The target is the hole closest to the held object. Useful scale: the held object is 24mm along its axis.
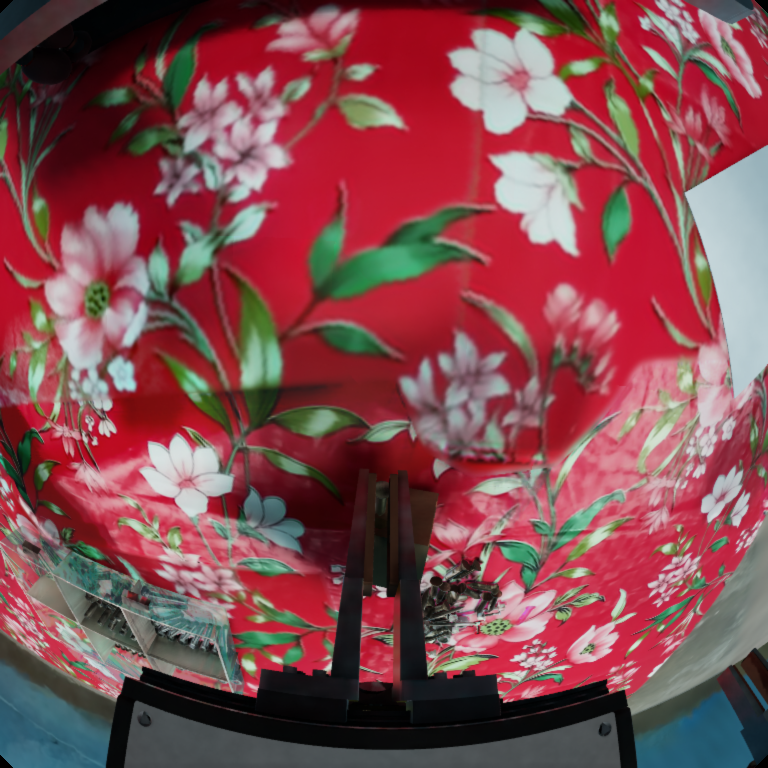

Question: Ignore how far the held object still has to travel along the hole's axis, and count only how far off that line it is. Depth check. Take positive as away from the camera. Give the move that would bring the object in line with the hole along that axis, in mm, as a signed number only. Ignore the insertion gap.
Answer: -5
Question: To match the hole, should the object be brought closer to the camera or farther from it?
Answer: Closer
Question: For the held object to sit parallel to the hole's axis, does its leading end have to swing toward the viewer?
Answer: yes
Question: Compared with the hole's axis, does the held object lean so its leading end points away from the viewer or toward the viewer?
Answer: away
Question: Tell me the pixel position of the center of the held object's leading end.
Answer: [379, 515]
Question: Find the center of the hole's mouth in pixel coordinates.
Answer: [379, 523]
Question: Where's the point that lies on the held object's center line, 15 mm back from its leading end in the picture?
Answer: [381, 500]
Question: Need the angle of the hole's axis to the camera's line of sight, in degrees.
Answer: 51
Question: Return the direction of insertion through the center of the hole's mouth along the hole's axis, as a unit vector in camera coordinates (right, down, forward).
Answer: [-0.09, 0.95, 0.29]
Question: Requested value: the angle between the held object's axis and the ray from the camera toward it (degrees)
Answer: 26
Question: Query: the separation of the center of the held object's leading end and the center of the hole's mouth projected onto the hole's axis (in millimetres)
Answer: 0
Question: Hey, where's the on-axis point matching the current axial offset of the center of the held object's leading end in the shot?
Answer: [379, 522]
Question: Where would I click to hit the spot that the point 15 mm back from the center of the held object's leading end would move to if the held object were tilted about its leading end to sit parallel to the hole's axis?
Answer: [382, 488]
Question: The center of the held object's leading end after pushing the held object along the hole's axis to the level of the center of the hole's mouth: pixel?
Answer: [379, 516]
